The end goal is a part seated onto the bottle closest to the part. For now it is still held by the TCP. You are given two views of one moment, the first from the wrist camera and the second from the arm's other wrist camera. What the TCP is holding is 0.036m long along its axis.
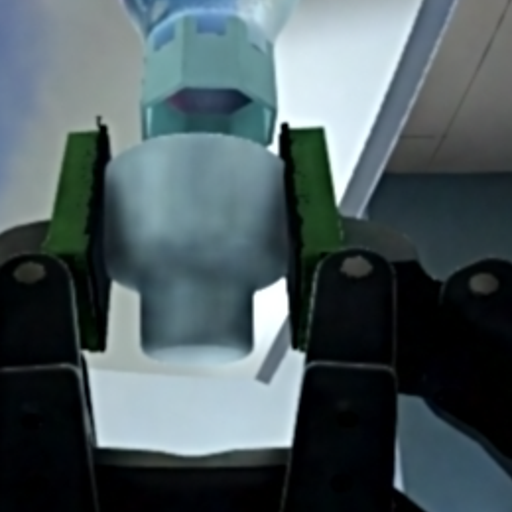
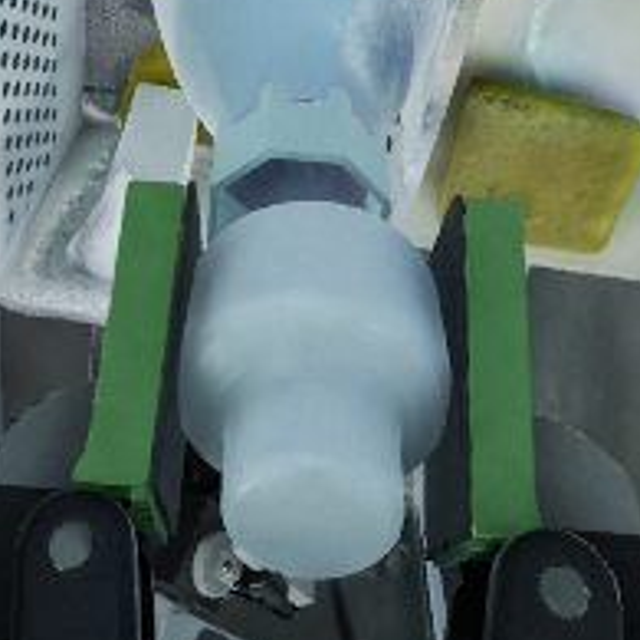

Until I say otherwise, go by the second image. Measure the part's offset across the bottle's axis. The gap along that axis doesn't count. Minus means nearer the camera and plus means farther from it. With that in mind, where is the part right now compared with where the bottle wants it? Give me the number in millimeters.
+2.2 mm
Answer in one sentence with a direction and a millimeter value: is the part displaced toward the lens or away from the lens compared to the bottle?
It is displaced 2.2 mm away from the lens.
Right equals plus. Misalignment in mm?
1.9 mm
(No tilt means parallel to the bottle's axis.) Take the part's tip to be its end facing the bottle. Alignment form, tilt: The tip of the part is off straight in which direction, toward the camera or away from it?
The tip is off straight by 8° away from the camera.
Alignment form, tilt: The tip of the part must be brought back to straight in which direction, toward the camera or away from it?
The tip must be brought back 8° toward the camera.
